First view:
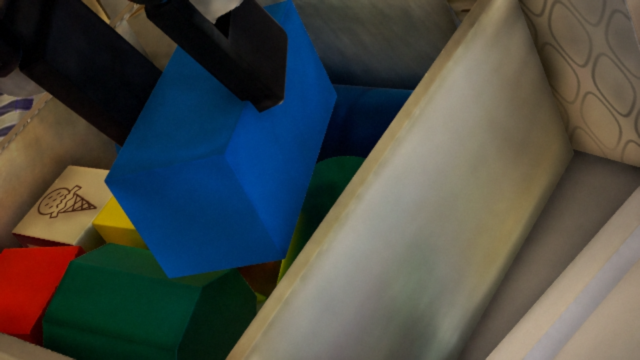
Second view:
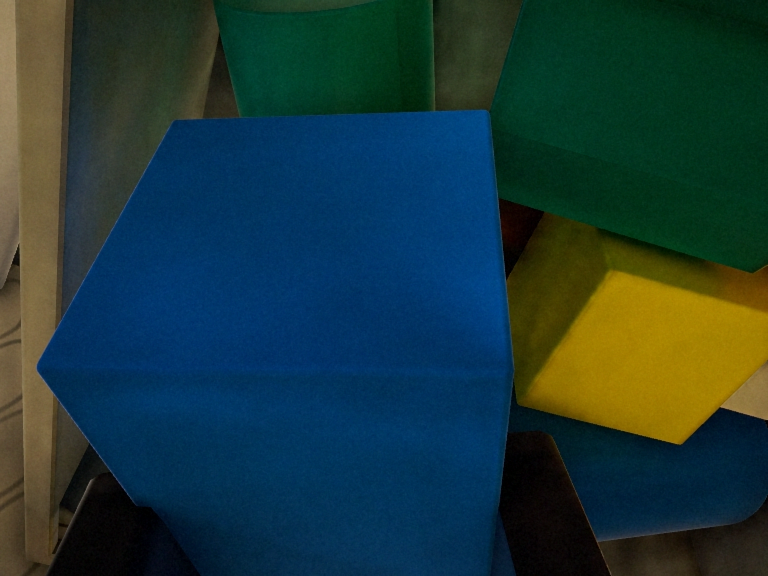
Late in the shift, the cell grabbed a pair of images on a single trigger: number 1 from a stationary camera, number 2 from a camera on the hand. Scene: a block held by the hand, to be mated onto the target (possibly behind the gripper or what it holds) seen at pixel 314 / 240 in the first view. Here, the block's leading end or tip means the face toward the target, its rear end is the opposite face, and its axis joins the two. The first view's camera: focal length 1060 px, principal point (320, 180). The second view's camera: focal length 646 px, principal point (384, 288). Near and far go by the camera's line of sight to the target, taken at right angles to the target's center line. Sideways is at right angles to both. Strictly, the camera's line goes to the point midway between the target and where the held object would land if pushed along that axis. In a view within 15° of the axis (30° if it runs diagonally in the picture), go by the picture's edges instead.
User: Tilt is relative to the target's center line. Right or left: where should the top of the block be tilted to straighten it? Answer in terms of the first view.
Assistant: left
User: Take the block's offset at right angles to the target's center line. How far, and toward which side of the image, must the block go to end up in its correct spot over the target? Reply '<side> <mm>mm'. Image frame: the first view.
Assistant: right 3.7mm
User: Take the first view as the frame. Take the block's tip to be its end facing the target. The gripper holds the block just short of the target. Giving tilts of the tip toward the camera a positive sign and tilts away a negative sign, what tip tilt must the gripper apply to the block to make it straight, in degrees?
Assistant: -4°
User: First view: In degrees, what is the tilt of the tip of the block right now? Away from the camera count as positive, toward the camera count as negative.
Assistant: -4°
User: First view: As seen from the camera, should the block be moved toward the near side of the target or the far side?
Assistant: near
